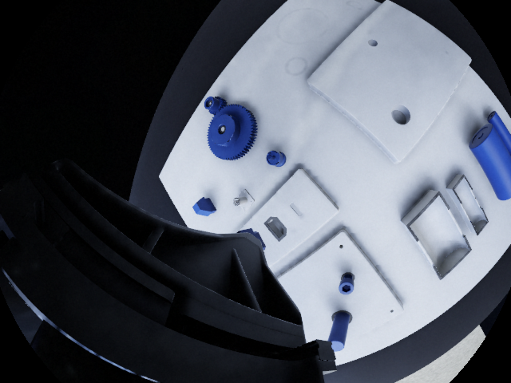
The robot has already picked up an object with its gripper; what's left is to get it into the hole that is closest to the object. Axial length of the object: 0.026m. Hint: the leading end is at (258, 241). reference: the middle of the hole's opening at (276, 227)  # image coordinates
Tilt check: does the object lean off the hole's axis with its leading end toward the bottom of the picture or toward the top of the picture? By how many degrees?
Hard to tell from this view: somewhere between 15° up and 15° down. I'd look again from closer, or from another side.
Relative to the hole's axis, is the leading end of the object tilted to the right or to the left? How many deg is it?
Hard to tell from this view: somewhere between 21° left and 8° right. A closer look or another angle would help.
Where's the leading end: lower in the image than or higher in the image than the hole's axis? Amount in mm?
Lower, 2.3 mm
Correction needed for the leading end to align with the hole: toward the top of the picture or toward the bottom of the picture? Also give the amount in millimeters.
Up, 2.3 mm
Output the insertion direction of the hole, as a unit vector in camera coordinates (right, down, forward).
[0.49, -0.07, 0.87]
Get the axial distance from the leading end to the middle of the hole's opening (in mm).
35.6 mm
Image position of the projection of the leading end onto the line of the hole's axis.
(258, 238)
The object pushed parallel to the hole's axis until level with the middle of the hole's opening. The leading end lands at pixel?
(276, 230)
